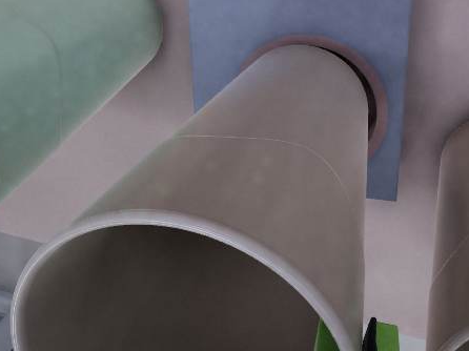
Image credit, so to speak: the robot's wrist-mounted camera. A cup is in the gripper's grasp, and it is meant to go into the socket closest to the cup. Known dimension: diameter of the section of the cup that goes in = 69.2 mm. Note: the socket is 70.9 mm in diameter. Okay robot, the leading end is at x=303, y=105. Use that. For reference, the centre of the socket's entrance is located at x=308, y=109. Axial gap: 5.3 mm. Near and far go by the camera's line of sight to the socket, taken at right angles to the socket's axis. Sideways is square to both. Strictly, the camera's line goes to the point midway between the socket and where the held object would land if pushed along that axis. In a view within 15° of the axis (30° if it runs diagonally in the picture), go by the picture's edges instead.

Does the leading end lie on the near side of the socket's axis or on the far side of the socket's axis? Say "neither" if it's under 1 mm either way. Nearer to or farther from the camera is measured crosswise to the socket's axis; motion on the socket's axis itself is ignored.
near side

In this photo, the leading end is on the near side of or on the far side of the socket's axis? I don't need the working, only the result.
near side

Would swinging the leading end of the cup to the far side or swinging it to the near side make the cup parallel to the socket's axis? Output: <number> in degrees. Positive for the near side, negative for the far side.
0

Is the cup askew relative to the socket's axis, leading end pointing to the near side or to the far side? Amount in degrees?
0°

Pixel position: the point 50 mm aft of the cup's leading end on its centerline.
x=280, y=153

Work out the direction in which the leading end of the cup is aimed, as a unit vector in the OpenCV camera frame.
[0.19, -0.31, 0.93]

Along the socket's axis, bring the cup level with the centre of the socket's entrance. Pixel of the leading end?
x=305, y=101

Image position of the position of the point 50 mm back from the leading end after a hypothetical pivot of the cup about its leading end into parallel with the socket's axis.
x=280, y=153
